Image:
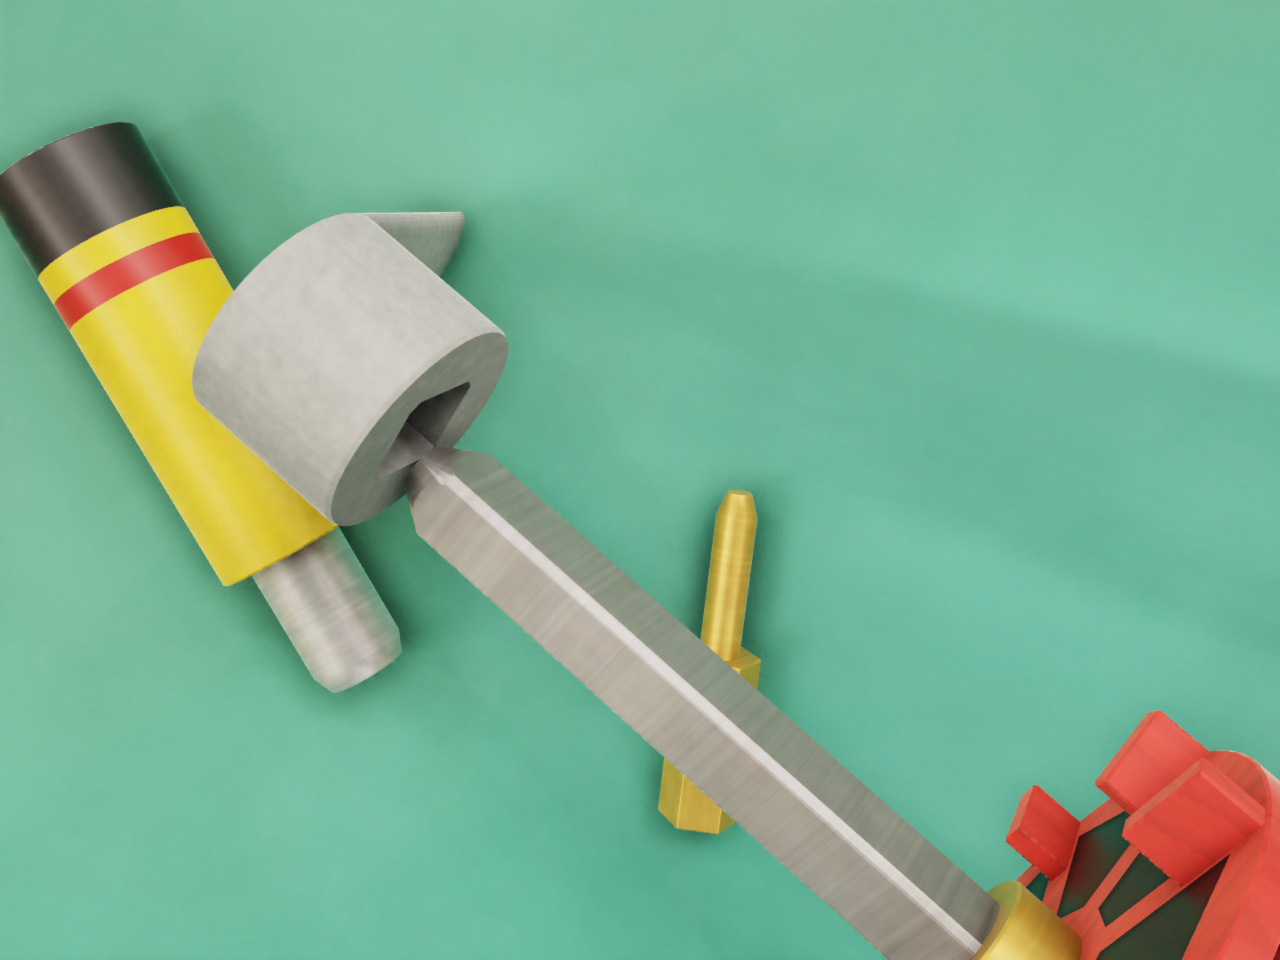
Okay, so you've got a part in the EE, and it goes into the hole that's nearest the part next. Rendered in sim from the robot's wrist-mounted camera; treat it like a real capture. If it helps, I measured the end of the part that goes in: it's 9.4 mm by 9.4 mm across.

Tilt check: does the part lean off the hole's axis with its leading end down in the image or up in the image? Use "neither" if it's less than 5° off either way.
neither
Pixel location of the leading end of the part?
(423, 466)
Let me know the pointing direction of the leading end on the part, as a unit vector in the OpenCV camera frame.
[-0.75, -0.65, 0.15]
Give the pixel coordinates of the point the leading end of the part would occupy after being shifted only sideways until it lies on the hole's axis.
(426, 433)
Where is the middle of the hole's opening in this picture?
(422, 430)
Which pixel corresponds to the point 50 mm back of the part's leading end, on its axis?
(763, 770)
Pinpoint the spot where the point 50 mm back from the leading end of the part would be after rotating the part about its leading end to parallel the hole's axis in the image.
(765, 768)
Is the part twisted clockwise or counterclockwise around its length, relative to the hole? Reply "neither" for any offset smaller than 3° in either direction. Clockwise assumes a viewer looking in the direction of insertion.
neither
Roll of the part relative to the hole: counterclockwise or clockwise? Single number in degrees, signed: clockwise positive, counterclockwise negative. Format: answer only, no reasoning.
-1
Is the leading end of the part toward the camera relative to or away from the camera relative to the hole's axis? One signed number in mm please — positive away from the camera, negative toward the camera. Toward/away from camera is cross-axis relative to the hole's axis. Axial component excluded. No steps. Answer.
7.7
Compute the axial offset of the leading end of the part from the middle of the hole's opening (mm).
0.5 mm
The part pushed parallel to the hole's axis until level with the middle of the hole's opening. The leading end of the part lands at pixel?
(420, 463)
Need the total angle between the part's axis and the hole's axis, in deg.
0°
